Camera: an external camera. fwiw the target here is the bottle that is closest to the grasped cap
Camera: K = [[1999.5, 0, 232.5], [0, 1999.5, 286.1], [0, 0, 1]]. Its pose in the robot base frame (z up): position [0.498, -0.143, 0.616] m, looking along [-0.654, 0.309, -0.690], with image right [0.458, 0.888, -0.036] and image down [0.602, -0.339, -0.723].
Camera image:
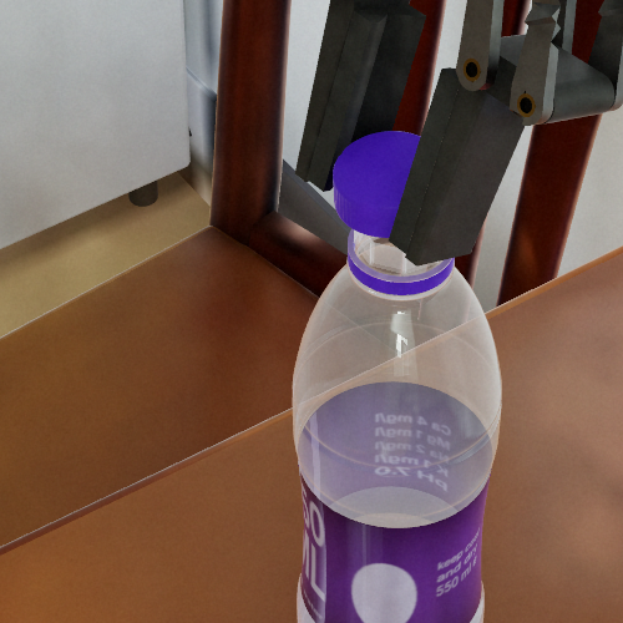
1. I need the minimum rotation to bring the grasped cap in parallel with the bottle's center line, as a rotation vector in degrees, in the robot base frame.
[-6, 0, 0]
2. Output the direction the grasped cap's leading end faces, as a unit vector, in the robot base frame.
[0.00, 0.10, -0.99]
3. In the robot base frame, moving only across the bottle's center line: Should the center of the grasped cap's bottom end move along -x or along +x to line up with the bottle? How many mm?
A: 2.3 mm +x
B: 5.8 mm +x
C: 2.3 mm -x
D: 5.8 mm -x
A
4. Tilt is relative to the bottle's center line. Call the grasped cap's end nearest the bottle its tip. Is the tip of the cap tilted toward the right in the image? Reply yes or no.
yes
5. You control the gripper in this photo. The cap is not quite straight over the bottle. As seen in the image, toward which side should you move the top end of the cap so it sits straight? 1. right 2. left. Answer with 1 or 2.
1
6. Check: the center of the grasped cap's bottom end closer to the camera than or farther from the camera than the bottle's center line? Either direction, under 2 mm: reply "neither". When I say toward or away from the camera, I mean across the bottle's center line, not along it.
neither
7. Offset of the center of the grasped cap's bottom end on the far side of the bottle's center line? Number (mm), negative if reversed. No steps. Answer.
0.7
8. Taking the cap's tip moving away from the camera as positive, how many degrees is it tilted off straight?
3°
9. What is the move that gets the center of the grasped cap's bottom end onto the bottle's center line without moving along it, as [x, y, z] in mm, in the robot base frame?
[2.3, 2.3, 0.0]
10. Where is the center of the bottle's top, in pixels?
[401, 220]
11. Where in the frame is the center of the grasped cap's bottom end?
[391, 197]
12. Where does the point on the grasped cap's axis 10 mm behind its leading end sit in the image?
[389, 172]
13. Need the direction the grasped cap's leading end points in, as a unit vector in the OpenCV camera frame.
[0.13, 0.68, 0.72]
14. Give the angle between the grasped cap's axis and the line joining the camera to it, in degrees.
46
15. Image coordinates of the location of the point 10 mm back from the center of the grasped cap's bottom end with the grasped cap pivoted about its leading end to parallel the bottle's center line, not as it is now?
[392, 170]
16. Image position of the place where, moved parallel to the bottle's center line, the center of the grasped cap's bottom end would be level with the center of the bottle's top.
[391, 218]
